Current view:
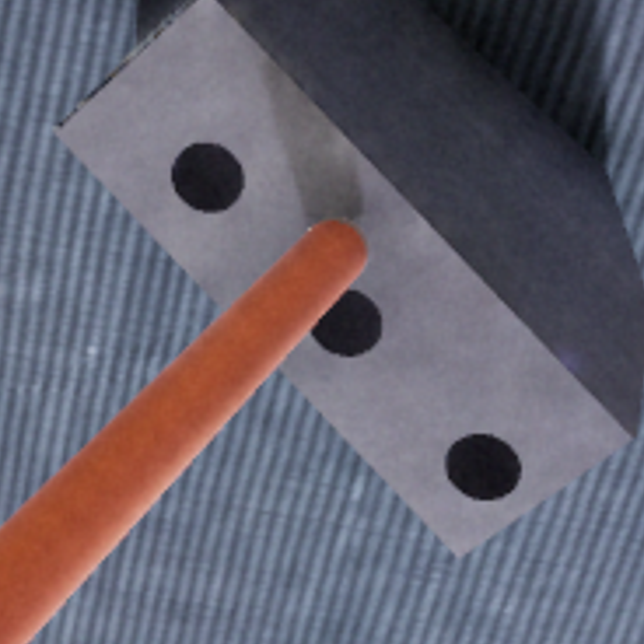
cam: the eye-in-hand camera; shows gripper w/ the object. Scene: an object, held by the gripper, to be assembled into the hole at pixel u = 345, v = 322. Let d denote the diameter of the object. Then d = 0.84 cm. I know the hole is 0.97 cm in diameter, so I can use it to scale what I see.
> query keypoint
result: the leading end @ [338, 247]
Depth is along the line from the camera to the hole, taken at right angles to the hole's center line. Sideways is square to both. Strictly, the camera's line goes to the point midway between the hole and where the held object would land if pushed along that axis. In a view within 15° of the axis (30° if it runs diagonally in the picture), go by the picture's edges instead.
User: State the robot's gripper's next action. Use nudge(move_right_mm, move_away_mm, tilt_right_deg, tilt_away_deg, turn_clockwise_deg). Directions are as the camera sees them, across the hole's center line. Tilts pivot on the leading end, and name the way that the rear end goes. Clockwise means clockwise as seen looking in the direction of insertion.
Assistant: nudge(5.0, 10.7, 6, 2, 0)
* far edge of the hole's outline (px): [330, 352]
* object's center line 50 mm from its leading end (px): [214, 376]
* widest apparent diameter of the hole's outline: 76 px
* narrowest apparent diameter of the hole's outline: 67 px
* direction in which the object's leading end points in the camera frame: [0.43, -0.25, 0.87]
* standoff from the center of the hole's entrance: 0.32 cm
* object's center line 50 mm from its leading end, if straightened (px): [250, 415]
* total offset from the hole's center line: 1.18 cm
